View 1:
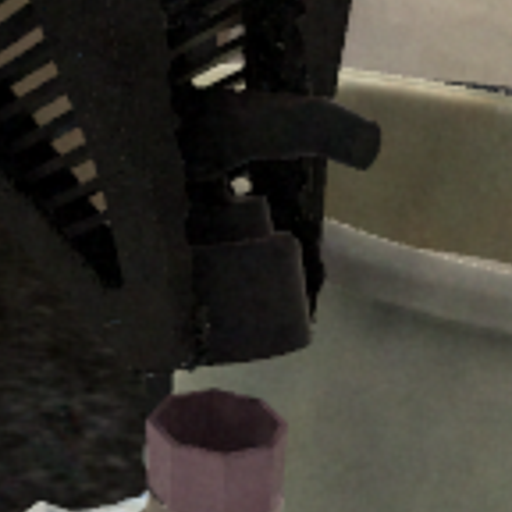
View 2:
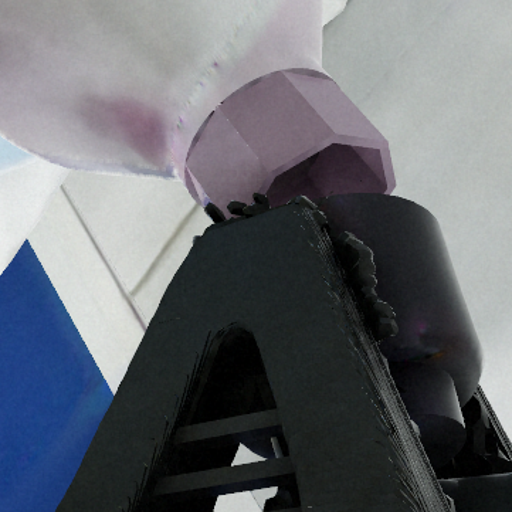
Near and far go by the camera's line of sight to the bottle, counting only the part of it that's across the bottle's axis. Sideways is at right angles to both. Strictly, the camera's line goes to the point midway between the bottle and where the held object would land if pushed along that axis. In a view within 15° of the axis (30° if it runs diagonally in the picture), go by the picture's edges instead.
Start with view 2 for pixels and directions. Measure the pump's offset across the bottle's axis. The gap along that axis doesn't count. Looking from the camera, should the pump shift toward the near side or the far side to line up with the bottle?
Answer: Far side
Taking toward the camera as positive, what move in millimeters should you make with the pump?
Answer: -6 mm
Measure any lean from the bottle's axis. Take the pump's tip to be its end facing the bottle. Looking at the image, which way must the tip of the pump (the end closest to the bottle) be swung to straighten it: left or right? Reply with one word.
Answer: left
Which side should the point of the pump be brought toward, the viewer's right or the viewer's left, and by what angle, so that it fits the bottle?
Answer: The viewer's left, 18.2°
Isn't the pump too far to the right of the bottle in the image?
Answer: No
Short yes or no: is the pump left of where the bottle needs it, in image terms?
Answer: Yes
